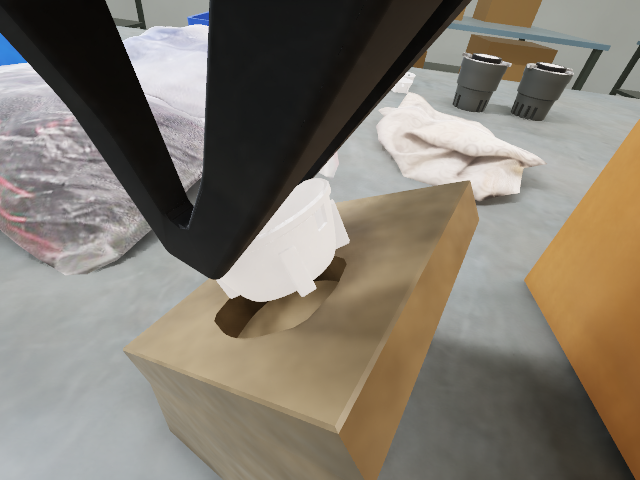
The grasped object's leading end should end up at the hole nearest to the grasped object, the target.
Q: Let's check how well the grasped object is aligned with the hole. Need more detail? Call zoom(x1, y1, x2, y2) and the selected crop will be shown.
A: zoom(190, 170, 440, 420)
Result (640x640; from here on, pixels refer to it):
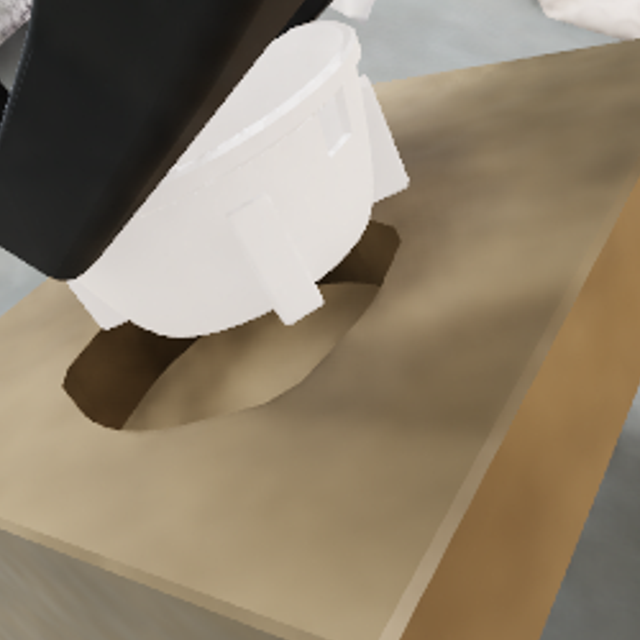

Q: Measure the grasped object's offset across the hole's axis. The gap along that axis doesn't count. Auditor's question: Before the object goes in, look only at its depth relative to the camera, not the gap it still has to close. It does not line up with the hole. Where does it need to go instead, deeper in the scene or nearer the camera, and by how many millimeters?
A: Nearer the camera, 2 mm

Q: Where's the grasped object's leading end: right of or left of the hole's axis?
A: right

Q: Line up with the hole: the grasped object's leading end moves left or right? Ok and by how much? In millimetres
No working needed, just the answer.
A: left, 5 mm

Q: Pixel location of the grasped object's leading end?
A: (255, 252)

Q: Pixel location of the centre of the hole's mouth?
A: (230, 306)

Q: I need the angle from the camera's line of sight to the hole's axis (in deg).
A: 63.7 degrees

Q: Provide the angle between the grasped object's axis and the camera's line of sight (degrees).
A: 66.5 degrees

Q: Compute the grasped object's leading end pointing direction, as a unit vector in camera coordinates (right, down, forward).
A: [0.42, 0.83, 0.37]

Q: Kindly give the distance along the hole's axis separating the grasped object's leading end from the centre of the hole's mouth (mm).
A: 3 mm

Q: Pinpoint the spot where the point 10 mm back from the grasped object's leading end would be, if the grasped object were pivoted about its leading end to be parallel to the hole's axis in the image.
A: (215, 172)

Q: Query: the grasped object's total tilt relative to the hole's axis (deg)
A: 2.3 degrees
